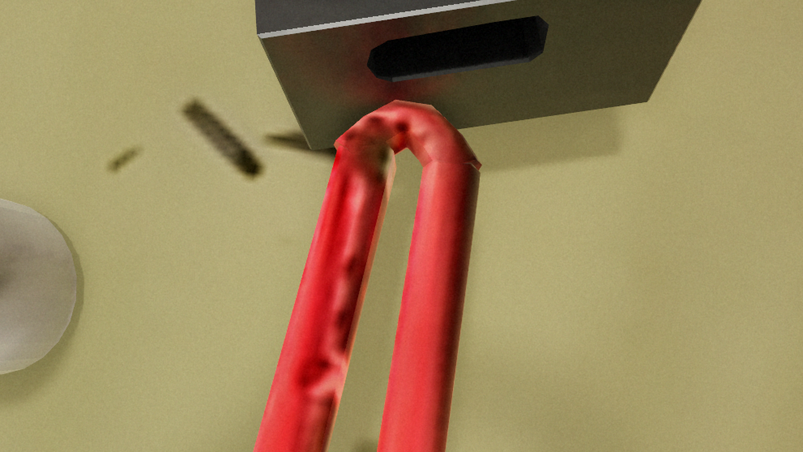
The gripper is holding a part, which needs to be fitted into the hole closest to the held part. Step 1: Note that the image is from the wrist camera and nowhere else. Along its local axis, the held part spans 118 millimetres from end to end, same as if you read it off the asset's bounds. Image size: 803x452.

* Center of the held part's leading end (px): [415, 106]
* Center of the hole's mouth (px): [455, 51]
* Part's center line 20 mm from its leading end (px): [389, 227]
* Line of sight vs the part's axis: 58°
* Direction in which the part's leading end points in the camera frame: [0.19, -0.92, 0.36]
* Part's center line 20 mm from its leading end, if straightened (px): [433, 230]
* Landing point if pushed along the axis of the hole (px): [414, 100]
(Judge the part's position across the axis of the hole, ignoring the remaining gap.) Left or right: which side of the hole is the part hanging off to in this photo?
left
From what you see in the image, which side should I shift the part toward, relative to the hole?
The right
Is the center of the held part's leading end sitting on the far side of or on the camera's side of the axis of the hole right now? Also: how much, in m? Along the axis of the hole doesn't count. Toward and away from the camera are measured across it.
0.0108 m to the far side
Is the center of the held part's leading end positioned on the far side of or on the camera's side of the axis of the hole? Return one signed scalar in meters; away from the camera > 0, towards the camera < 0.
+0.0108
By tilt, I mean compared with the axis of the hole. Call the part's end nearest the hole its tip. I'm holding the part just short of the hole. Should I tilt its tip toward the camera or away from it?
Toward the camera.
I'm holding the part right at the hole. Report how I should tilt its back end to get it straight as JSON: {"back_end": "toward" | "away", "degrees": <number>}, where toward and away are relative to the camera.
{"back_end": "away", "degrees": 4}
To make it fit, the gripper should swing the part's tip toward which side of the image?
Left
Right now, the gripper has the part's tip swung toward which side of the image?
Right
